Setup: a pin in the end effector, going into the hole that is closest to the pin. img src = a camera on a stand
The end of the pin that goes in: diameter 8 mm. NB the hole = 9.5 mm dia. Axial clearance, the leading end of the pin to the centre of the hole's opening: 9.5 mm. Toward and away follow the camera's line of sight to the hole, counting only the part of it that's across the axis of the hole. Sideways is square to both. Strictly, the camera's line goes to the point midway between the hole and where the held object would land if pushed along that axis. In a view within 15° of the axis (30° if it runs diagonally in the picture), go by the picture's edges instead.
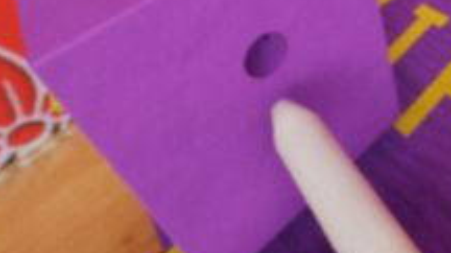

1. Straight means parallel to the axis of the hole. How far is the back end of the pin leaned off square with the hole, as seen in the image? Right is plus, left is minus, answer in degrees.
-7°
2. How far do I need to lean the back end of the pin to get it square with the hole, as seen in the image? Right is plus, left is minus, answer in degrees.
7°
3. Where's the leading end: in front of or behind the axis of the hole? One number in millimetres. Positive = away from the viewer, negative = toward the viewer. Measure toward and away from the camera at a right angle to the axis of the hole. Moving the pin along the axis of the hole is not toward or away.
1.4
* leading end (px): [281, 107]
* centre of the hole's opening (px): [267, 55]
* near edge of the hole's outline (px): [254, 41]
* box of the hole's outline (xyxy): [244, 31, 288, 78]
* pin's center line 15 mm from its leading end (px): [328, 178]
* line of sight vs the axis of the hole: 45°
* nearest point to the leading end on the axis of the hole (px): [296, 83]
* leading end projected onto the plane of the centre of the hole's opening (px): [253, 77]
